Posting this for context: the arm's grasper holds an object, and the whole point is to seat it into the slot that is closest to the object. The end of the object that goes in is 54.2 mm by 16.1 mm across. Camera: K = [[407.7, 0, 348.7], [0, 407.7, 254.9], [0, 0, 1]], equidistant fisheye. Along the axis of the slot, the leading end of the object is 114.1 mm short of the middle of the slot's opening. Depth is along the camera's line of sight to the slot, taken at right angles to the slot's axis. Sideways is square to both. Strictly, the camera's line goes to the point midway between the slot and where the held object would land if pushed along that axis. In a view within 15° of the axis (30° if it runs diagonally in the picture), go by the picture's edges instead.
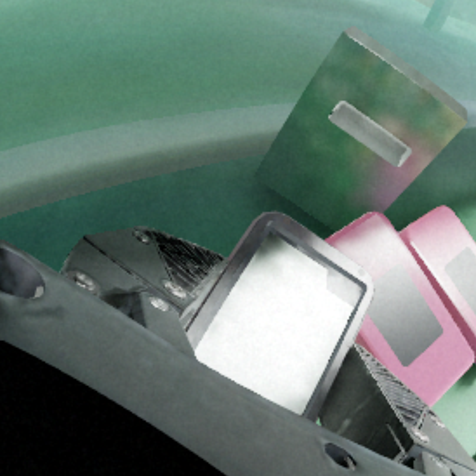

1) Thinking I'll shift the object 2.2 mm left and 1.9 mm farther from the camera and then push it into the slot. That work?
Not yet. Swing the object's rear end 4° right and 18° closer to the camera, pivoting on its leading end. Then make that move, and slide it straight in.
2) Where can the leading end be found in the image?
(320, 246)
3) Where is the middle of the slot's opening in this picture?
(370, 134)
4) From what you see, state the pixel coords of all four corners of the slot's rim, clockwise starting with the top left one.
(341, 98), (413, 150), (397, 168), (326, 118)
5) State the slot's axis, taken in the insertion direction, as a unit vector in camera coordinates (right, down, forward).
[0.24, -0.63, 0.74]
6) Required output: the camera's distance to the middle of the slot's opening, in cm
25.6 cm
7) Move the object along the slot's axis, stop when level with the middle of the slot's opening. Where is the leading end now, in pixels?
(374, 133)
